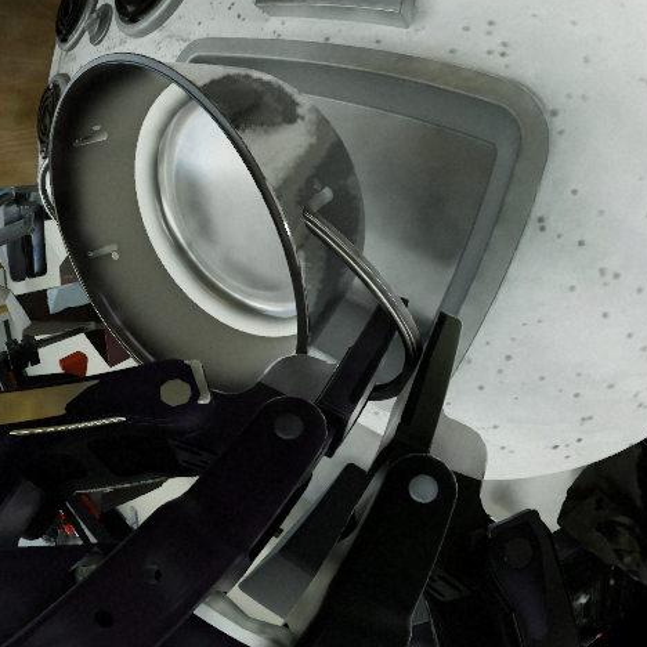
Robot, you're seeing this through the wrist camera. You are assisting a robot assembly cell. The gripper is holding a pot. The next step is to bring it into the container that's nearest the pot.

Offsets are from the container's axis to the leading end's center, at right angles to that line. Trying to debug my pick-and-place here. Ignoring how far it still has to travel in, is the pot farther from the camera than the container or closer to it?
Closer
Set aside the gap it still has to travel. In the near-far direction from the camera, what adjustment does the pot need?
Move it farther from the camera.
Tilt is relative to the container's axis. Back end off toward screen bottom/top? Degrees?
Toward screen bottom, 14.0°
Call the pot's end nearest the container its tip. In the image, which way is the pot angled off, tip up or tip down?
Tip up
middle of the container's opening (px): (282,197)
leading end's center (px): (243,203)
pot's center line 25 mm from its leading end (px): (204,223)
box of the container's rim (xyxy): [153, 54, 529, 402]
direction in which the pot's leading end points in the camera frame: [0.52, -0.40, 0.75]
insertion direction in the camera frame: [0.55, -0.16, 0.82]
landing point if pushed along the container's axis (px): (300,199)
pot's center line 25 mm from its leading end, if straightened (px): (201,208)
